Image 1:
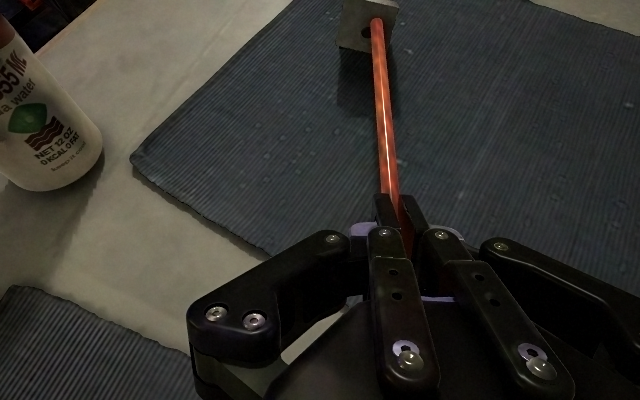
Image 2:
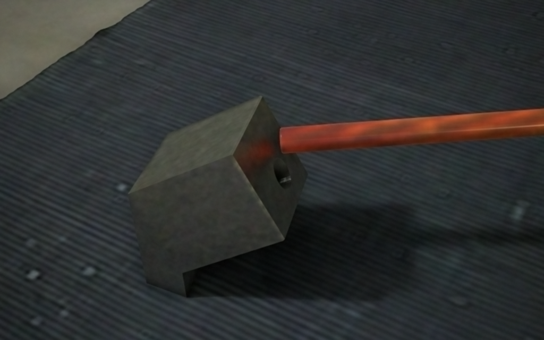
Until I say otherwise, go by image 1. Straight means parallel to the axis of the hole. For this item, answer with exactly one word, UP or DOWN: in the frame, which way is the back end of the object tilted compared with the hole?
DOWN
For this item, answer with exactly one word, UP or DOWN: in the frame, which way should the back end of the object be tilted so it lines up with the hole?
UP
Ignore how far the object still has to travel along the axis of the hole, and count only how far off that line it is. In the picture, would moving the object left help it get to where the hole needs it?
Yes
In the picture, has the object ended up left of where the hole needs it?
No
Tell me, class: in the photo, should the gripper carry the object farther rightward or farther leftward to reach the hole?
It should carry it farther leftward.
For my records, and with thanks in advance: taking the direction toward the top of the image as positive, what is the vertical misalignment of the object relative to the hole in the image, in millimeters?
+8.6 mm
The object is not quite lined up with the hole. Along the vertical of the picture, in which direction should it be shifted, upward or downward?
Downward
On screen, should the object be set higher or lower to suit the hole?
lower
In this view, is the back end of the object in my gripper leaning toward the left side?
No
